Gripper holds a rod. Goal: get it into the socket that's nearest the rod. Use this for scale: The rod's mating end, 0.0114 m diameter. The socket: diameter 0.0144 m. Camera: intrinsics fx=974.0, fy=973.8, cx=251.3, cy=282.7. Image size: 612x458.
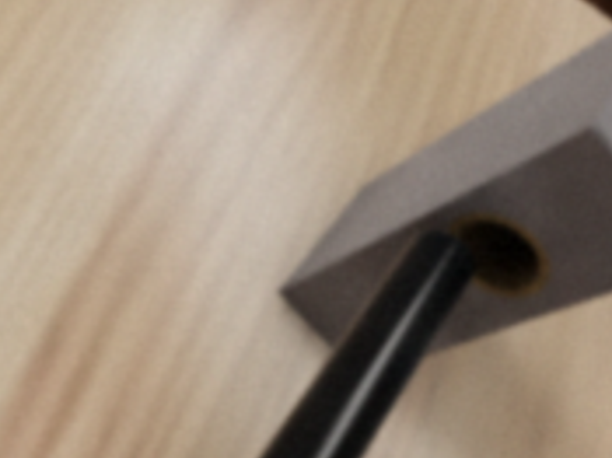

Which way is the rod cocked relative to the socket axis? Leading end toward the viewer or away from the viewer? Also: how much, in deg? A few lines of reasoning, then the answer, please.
If it were straight, the rod would be seen about 50° from end-on
It's seen about 46° from end-on
Its back end leans 50 - 46 = 4° toward the viewer, so its leading end points away from the viewer
Answer: 4° away
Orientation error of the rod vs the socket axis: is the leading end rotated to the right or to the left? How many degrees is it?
1° left
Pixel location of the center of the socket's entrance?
[496, 256]
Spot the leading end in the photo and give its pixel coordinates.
[443, 254]
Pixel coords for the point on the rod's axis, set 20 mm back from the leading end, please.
[389, 338]
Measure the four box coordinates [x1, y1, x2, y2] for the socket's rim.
[454, 220, 539, 290]
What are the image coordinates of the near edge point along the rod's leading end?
[457, 233]
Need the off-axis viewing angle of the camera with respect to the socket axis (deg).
48
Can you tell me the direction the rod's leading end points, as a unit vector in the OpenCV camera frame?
[0.52, -0.63, 0.58]
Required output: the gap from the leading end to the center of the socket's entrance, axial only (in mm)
5.5
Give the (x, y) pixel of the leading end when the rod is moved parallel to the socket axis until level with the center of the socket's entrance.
[458, 233]
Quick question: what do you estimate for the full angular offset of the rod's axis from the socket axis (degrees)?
3
